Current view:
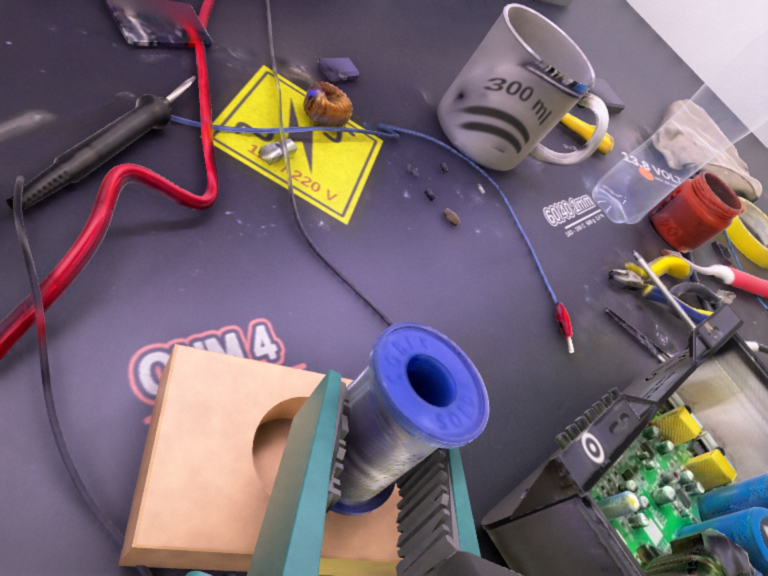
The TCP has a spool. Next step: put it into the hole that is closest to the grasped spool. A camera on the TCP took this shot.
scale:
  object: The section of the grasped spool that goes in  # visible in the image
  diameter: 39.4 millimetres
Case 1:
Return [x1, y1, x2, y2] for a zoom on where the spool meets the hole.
[170, 296, 450, 576]
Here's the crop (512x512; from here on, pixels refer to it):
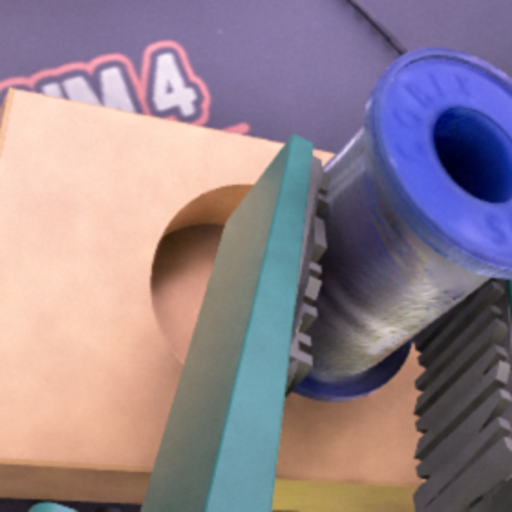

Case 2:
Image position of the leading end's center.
(319, 297)

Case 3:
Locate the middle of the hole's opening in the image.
(256, 286)

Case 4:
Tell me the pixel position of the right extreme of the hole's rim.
(354, 304)

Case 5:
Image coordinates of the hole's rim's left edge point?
(151, 266)

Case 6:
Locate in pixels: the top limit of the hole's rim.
(265, 186)

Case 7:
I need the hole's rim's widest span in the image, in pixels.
219 px

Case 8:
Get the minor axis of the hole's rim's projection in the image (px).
198 px

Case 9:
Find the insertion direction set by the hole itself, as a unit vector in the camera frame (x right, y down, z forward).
[-0.47, 0.54, 0.70]

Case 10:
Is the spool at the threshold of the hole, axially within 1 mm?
no

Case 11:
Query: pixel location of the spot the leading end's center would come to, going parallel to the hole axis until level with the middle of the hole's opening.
(283, 324)

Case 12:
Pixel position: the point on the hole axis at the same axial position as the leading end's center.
(290, 256)

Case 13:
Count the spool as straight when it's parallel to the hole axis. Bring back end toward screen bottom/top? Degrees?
Toward screen bottom, 7.9°

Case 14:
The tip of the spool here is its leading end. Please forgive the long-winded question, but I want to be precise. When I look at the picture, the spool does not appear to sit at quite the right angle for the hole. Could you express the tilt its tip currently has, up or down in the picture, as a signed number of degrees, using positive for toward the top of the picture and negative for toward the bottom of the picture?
-7.9°

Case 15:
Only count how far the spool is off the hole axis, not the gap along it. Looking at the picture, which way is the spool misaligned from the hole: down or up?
Down

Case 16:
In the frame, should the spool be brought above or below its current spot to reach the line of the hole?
Above

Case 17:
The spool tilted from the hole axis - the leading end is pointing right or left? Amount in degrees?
left, 3.7 degrees

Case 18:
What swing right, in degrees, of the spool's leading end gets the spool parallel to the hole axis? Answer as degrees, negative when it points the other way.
3.7

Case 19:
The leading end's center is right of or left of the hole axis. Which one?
right

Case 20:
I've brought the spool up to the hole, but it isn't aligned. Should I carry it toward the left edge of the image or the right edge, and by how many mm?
The left edge, 6.2 mm
